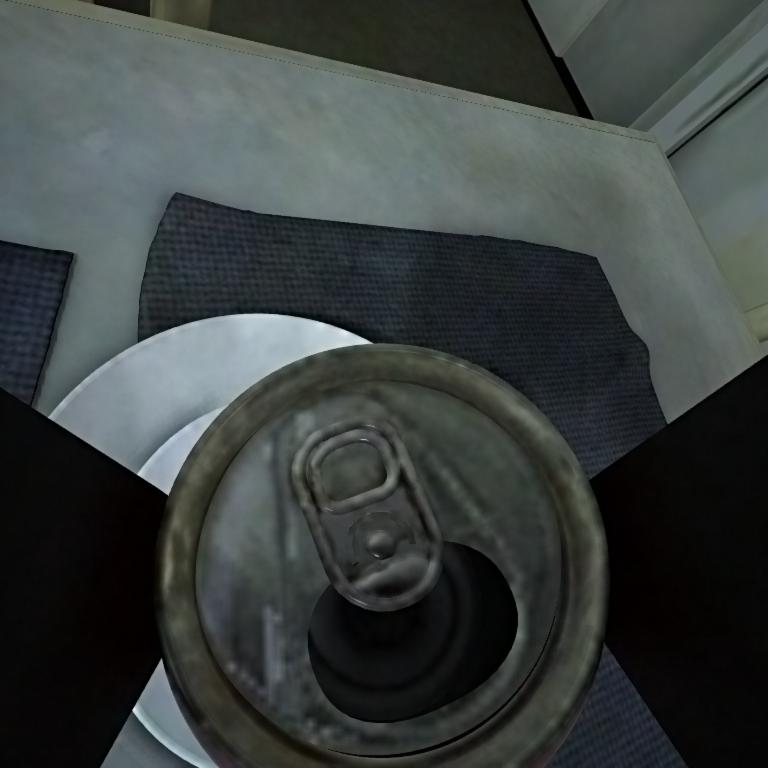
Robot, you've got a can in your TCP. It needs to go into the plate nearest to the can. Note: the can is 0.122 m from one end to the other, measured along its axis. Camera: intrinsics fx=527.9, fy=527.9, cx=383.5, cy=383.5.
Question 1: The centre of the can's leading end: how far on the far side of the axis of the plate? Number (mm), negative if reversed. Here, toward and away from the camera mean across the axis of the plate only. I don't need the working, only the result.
+15
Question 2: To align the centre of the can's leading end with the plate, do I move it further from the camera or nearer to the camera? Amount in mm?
Nearer, 15 mm
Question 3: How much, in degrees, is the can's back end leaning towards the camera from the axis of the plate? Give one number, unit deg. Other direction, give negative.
+24.7
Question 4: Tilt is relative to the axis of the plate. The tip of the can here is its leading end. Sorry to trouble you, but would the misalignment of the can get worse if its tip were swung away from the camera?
Yes
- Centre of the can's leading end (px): x=380, y=603
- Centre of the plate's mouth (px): x=294, y=543
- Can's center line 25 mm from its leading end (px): x=380, y=597
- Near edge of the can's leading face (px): x=301, y=624
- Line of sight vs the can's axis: 3.5°
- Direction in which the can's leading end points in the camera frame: [-0.01, 0.44, 0.90]
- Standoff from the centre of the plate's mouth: 35 mm
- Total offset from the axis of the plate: 29 mm
